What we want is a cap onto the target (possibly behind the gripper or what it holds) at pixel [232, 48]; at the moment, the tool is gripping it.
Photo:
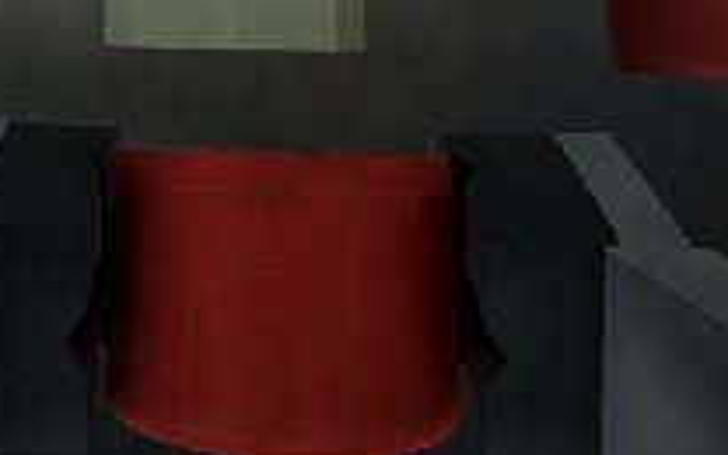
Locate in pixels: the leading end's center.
(277, 151)
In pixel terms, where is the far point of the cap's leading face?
(274, 150)
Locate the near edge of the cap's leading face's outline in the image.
(281, 151)
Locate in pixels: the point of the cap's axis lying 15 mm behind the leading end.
(280, 353)
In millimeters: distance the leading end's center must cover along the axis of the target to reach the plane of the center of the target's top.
9 mm
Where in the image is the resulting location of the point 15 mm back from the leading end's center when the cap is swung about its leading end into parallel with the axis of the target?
(279, 349)
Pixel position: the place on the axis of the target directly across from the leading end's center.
(231, 147)
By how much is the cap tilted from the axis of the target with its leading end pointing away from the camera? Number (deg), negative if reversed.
6
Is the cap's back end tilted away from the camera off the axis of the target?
No
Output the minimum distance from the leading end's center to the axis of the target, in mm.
5 mm
